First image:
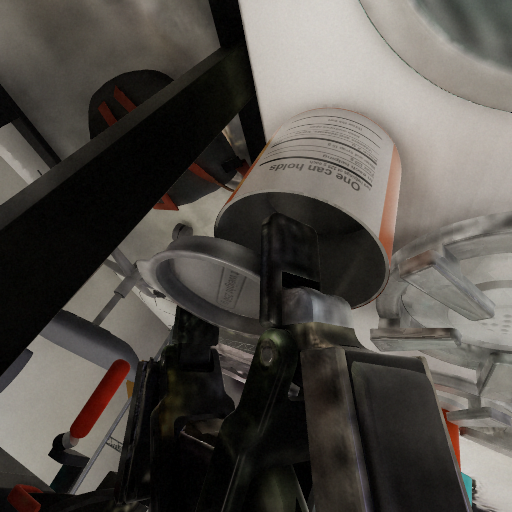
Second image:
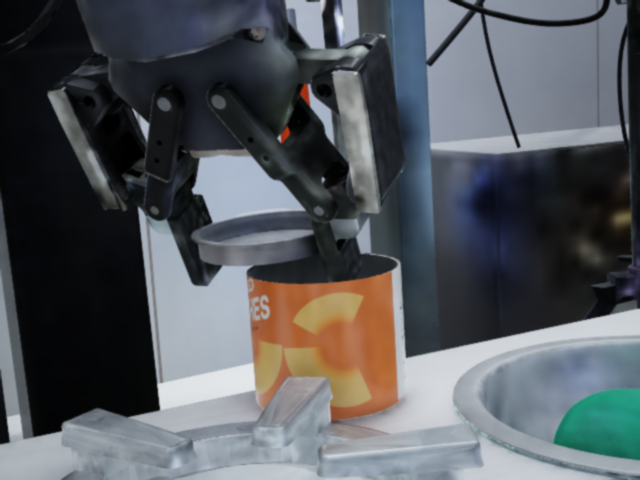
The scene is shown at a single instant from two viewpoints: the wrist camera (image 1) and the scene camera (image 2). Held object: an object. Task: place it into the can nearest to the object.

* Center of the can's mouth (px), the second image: [323, 267]
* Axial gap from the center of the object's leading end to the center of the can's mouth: 7 mm
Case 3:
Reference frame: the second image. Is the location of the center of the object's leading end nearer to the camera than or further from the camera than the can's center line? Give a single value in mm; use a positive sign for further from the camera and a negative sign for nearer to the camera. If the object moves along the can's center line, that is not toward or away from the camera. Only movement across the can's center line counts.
19
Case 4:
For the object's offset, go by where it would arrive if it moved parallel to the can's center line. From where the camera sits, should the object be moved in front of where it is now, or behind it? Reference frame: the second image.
in front
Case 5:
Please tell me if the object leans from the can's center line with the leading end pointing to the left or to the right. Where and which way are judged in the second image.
Right
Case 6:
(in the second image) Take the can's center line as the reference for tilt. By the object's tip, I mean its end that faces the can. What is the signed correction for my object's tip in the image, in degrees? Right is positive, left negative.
-3°
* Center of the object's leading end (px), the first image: [231, 283]
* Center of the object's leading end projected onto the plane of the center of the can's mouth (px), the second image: [270, 262]
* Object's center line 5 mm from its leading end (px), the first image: [227, 293]
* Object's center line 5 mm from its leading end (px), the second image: [267, 236]
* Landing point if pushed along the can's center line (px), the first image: [237, 271]
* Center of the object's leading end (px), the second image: [269, 247]
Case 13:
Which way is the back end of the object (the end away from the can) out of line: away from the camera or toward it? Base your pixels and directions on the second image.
Toward it
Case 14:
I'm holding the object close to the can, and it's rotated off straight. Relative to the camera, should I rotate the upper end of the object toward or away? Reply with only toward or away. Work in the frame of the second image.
away
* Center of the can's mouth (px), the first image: [293, 261]
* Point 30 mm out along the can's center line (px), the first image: [264, 334]
